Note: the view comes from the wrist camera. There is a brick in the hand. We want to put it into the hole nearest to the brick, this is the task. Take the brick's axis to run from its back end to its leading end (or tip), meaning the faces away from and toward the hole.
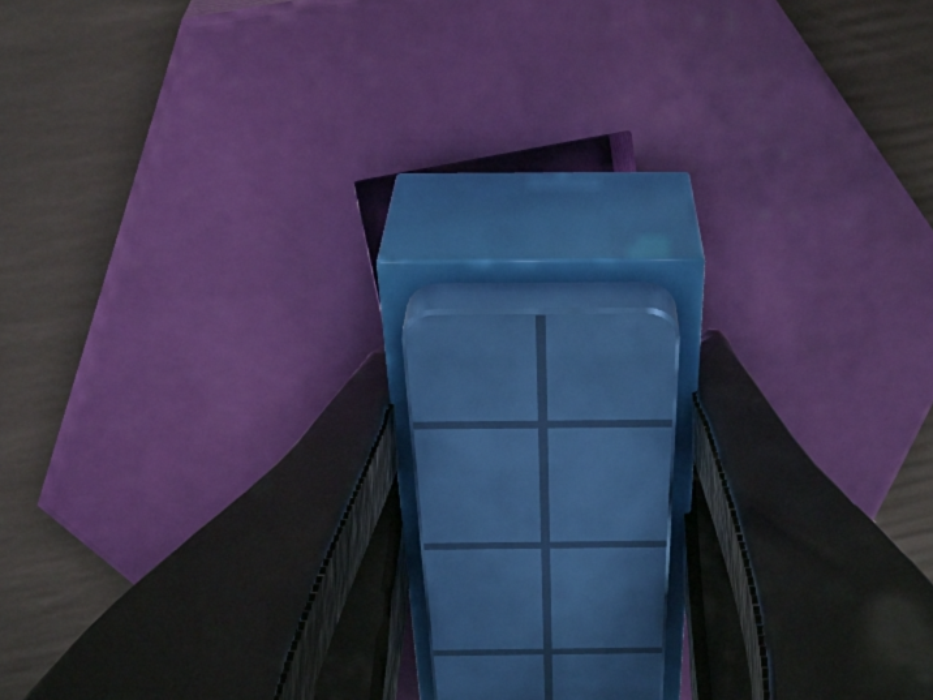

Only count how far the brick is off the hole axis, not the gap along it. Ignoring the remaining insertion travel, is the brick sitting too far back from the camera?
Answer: No.
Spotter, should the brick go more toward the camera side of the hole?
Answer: No
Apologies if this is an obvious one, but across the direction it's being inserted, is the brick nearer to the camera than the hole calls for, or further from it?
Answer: nearer
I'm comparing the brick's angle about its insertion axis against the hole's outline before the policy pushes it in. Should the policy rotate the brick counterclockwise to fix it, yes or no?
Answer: Yes.
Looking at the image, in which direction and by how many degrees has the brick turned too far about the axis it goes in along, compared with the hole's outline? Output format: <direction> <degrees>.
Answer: clockwise 7
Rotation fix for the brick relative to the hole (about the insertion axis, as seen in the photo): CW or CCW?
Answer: CCW
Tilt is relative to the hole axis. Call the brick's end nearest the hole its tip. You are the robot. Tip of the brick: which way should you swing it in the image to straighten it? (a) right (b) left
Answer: b
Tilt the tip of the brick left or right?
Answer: Left
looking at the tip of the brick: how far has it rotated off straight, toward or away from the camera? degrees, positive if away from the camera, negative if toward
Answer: -7°
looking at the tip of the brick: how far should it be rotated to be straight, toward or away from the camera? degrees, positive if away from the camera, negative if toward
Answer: +7°
